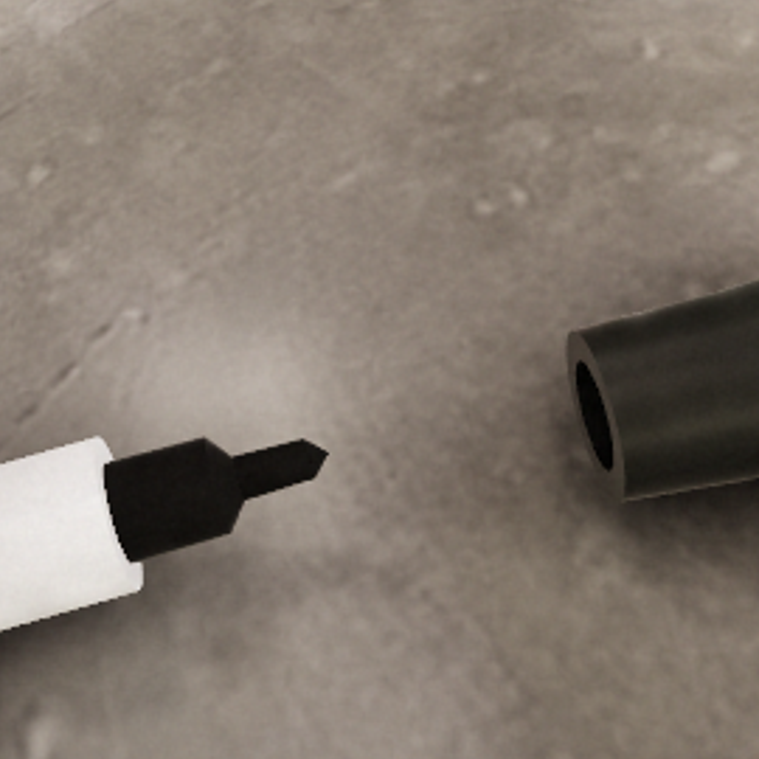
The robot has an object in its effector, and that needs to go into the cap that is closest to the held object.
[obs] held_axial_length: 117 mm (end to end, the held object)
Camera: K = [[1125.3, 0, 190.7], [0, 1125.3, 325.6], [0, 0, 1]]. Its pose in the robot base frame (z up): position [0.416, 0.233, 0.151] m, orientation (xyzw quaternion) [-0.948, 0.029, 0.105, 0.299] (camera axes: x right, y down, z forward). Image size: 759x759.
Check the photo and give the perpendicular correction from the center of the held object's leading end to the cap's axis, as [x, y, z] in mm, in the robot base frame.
[0.2, -1.1, -2.0]
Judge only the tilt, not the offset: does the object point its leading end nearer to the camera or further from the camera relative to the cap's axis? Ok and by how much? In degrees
Further, 2.8 degrees
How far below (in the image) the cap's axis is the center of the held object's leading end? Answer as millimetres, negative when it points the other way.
-1.9
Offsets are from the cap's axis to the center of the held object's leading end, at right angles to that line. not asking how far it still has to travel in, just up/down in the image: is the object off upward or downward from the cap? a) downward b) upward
b
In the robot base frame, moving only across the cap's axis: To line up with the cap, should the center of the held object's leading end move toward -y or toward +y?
-y
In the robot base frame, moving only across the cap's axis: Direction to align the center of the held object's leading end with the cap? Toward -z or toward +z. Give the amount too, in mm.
-z, 2.0 mm
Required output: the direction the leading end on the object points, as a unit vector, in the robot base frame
[0.98, 0.20, 0.00]
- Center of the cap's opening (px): (594, 415)
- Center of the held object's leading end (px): (329, 452)
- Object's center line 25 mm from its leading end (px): (79, 524)
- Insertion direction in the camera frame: [0.97, -0.23, -0.12]
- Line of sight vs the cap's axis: 78.6 degrees
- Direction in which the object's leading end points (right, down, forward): [0.96, -0.28, -0.06]
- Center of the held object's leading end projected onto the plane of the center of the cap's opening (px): (591, 394)
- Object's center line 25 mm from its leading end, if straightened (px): (78, 508)
